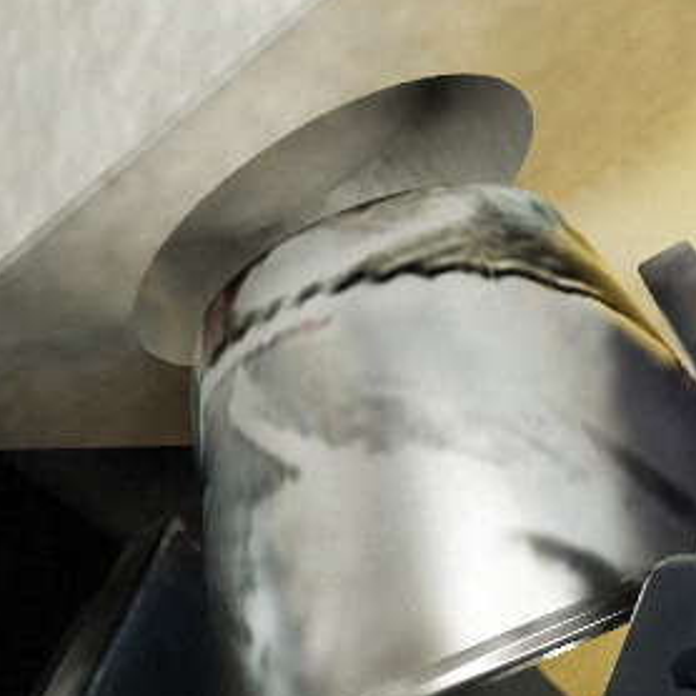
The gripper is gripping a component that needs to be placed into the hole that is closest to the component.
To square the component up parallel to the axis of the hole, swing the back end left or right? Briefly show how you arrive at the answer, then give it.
Leading end at [383, 287]
50 mm back along its center line: [509, 617]
If it were straight, that would be at [573, 583]
The difference has a component of 71.4 px left
At about 7.69 px/mm, that's 71.4 / 7.69 = 9.3 mm
Its back end leans asin(9.3 / 50) = 11° that way, so its leading end points right
So: right
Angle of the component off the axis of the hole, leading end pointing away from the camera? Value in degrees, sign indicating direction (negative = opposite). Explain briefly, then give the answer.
If it were straight, the component would be seen about 69° from end-on
It's seen about 66° from end-on
Its back end leans 69 - 66 = 3° toward the camera, so its leading end points away from the camera
So: 3
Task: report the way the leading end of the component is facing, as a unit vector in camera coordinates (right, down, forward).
[-0.36, -0.83, 0.42]
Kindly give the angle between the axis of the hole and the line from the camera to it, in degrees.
66
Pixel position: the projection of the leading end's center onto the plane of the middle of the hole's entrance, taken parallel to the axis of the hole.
[349, 235]
